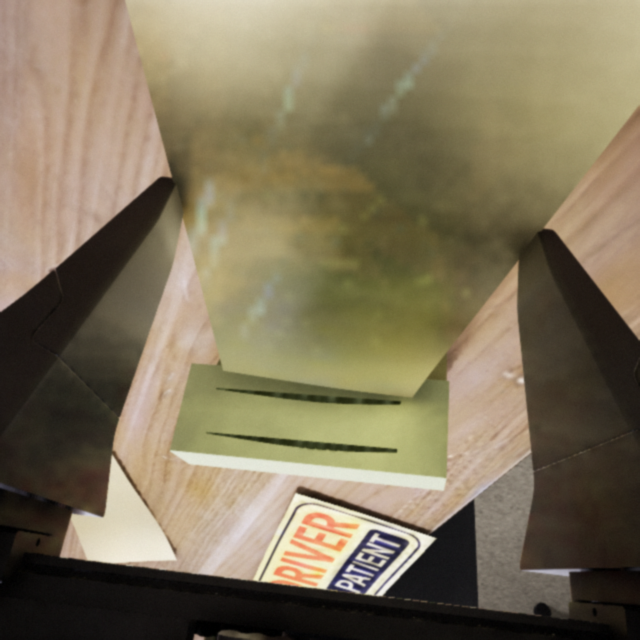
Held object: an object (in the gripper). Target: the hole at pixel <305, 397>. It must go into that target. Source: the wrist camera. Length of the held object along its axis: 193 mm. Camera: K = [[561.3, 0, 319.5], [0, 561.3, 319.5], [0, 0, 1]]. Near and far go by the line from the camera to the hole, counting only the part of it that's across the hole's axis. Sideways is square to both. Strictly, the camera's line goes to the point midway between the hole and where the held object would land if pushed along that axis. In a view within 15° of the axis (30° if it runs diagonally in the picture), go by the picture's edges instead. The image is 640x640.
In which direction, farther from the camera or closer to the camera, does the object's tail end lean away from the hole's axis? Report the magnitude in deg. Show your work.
Leading end at (317, 384)
50 mm back along its center line: (327, 340)
If it were straight, that would be at (296, 332)
The difference has a component of 18.4 px closer to the camera
At about 2.59 px/mm, that's 18.4 / 2.59 = 7.1 mm
Its tail end leans asin(7.1 / 50) = 8° that way, so its leading end points farther from the camera
So: Closer, 8 degrees

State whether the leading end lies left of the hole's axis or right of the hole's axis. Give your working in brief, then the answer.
Leading end at (317, 384), hole at (305, 397)
Gap along the axis ≈ 10.4 mm
Pushed straight in, it lands at (321, 393)
Its miss has a component of 16.8 px right
Scale that way ≈ 2.28 px/mm
Offset = 16.8 / 2.28 = 7.4 mm
So: Right

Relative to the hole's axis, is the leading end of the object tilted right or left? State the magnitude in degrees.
Left, 10 degrees

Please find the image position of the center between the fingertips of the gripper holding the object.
(360, 211)

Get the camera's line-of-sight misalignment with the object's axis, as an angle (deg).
18 degrees

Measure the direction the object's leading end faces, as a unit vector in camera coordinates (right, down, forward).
[-0.07, 0.41, 0.91]
